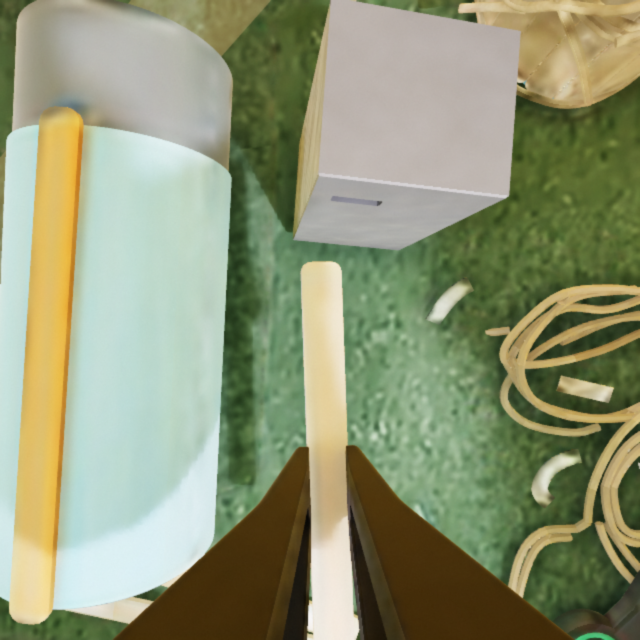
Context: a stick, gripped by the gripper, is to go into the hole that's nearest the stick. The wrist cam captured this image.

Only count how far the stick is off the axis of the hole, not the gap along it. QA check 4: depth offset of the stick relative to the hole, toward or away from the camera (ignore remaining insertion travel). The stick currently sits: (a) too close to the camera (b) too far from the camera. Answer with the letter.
b
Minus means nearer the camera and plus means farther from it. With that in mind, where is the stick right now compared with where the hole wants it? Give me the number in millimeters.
+2.3 mm
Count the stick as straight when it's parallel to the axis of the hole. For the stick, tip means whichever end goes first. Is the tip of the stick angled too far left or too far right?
Too far left
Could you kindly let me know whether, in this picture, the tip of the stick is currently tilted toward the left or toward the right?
The tip is tilted toward the left.
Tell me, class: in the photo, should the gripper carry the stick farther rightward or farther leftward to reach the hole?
It should carry it farther rightward.
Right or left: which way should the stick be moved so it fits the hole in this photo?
right
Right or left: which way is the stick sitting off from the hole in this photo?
left
